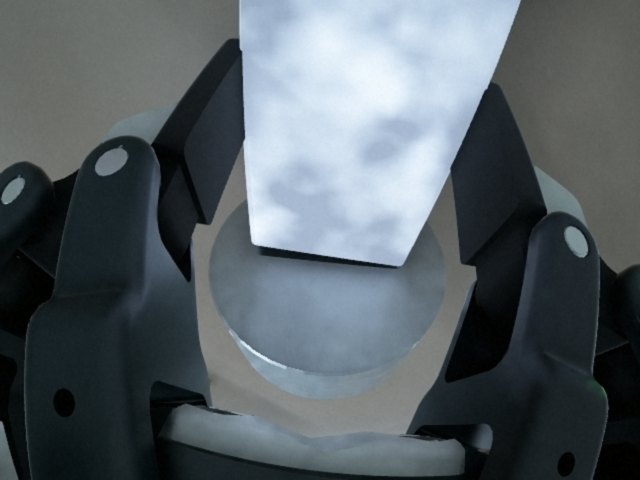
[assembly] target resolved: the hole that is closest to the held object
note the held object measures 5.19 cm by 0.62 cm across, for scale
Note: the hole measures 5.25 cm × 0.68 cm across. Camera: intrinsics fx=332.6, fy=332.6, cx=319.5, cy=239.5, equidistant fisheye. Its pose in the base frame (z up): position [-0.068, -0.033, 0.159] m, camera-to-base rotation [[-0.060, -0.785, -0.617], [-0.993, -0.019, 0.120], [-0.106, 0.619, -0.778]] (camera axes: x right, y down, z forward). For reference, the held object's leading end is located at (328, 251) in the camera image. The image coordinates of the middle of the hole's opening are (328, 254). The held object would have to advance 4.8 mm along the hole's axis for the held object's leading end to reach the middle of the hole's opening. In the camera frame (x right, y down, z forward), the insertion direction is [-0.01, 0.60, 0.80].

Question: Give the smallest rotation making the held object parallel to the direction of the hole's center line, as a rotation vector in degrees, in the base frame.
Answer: [-1, -1, 5]

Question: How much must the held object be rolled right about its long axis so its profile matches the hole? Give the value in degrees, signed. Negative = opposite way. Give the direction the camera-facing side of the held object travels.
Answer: 0

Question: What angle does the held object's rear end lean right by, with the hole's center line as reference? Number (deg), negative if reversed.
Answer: 5

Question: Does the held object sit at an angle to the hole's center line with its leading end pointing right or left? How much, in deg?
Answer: left, 5 deg

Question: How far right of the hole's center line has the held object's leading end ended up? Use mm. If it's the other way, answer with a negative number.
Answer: -0.2

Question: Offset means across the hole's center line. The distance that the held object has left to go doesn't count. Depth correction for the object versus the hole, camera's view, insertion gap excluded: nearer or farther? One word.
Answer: farther

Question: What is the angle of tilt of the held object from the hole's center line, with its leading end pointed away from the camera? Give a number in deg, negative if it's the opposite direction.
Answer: -1

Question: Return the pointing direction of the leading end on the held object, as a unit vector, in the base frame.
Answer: [-0.96, 0.19, -0.23]

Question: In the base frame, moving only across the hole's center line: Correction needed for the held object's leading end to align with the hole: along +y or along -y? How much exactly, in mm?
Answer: -y, 0.2 mm

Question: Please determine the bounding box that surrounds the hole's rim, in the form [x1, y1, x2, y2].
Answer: [253, 239, 402, 269]

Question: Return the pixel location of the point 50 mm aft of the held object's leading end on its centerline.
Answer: (354, 123)

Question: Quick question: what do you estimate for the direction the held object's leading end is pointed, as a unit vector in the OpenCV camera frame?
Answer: [-0.10, 0.61, 0.79]

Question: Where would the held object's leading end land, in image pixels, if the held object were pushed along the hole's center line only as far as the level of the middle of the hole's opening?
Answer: (327, 258)

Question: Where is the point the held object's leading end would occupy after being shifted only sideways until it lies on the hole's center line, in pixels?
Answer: (328, 246)
